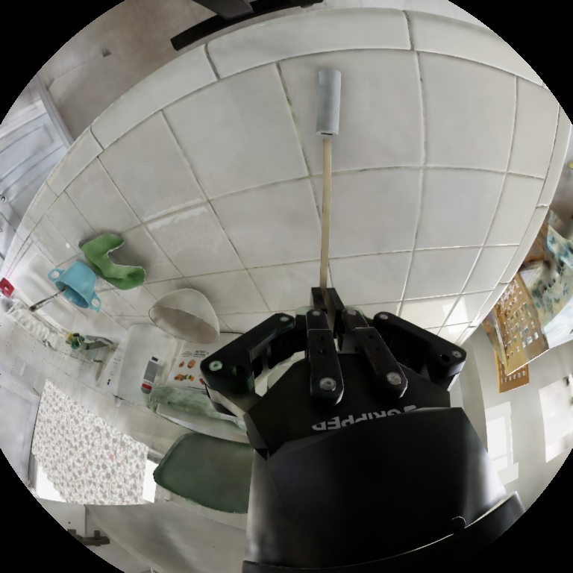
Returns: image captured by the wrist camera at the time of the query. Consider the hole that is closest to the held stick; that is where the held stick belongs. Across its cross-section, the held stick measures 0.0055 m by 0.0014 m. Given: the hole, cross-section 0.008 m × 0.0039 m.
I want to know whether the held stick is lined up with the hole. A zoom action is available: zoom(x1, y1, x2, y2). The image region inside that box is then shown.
zoom(290, 90, 390, 190)
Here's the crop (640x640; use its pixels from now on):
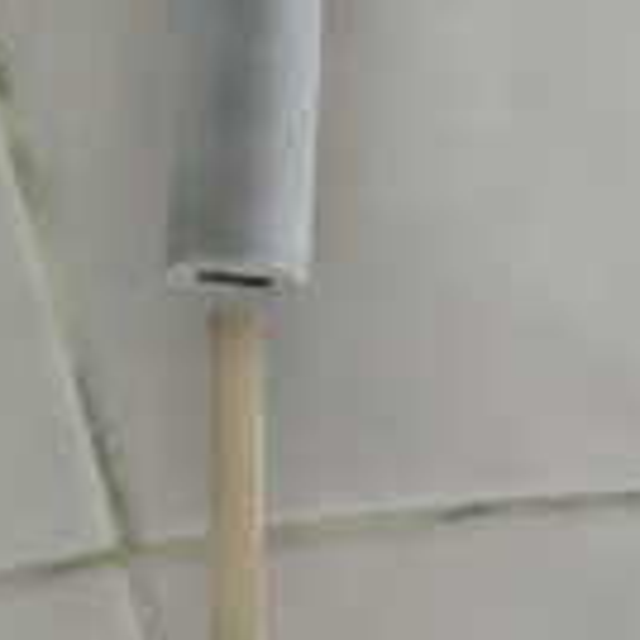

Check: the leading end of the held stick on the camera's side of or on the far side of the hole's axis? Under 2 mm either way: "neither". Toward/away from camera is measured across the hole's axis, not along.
far side

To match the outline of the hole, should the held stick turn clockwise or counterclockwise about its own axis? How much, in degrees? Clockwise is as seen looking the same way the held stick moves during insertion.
Can't tell exactly from this view: probably between 21° clockwise and 22° counterclockwise. A closer look or another angle would help.

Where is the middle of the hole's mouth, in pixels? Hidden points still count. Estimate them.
[234, 279]

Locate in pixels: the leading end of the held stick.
[233, 314]

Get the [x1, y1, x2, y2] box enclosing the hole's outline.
[194, 270, 274, 288]

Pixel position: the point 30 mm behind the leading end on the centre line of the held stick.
[234, 578]

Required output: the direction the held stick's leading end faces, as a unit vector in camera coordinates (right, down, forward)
[0.00, -0.94, -0.35]

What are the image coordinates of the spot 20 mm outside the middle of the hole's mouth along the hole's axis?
[221, 455]

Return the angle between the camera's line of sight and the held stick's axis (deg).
73°

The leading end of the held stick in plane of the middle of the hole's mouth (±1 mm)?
no

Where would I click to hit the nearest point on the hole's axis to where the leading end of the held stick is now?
[232, 306]

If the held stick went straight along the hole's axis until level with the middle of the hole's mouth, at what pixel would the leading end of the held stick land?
[235, 288]
